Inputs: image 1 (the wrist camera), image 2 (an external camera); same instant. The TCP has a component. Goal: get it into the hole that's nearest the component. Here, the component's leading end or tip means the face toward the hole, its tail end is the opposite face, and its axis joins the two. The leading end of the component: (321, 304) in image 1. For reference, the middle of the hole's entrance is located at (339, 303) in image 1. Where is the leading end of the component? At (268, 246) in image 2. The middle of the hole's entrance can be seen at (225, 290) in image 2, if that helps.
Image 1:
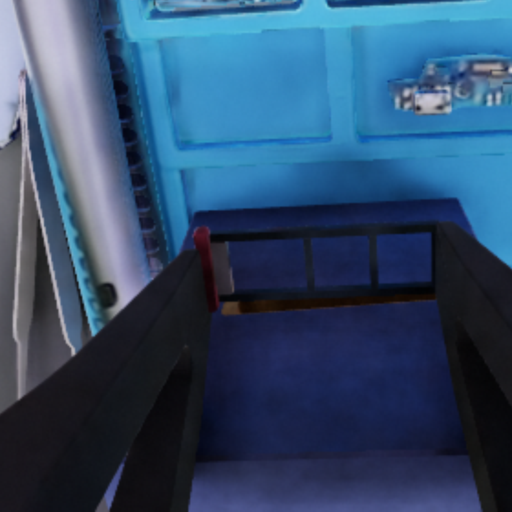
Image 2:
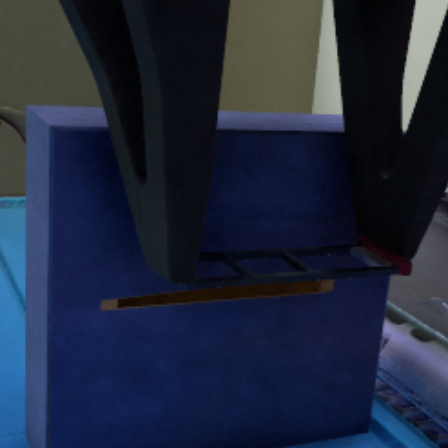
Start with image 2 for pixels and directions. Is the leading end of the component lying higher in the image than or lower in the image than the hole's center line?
higher
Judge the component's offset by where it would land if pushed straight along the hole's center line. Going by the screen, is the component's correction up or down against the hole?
The correction is down on the screen.
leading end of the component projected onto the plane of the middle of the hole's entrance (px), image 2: (244, 229)
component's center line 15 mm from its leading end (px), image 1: (316, 230)
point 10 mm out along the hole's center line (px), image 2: (246, 309)
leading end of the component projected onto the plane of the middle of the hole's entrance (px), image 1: (325, 352)
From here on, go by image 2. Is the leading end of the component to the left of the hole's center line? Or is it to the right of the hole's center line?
right
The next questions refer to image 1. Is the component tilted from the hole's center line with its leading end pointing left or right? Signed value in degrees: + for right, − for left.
0
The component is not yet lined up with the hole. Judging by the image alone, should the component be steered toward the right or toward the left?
Toward the right
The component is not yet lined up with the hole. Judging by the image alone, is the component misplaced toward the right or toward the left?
Toward the left
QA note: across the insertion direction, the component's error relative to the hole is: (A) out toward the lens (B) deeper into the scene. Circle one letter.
A
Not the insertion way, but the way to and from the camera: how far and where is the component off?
12.1 mm too close to the camera
